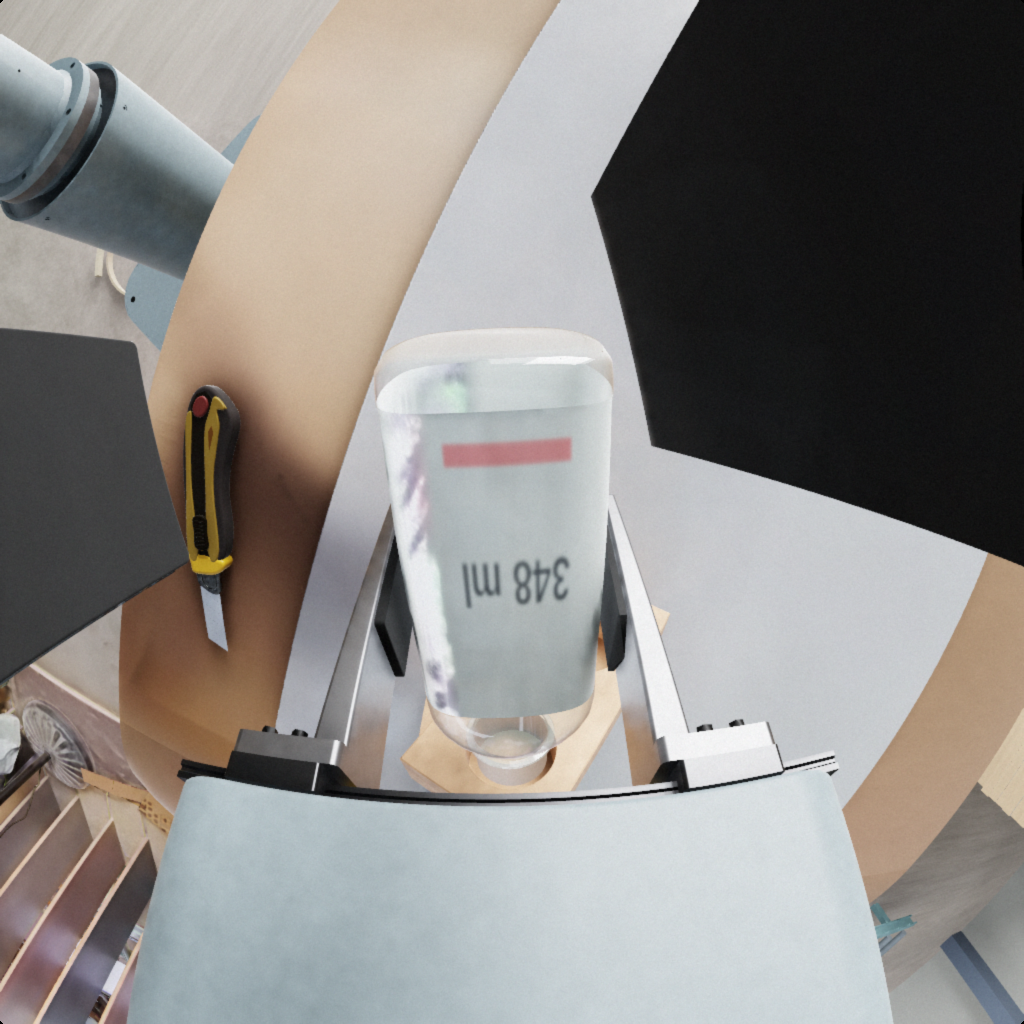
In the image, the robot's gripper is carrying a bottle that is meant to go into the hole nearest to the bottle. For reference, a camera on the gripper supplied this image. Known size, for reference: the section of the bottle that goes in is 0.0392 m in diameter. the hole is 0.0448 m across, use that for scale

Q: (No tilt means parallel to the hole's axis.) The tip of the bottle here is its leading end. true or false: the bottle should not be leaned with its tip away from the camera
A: false

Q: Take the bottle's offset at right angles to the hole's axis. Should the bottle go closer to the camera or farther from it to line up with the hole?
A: Farther

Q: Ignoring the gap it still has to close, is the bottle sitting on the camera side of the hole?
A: Yes
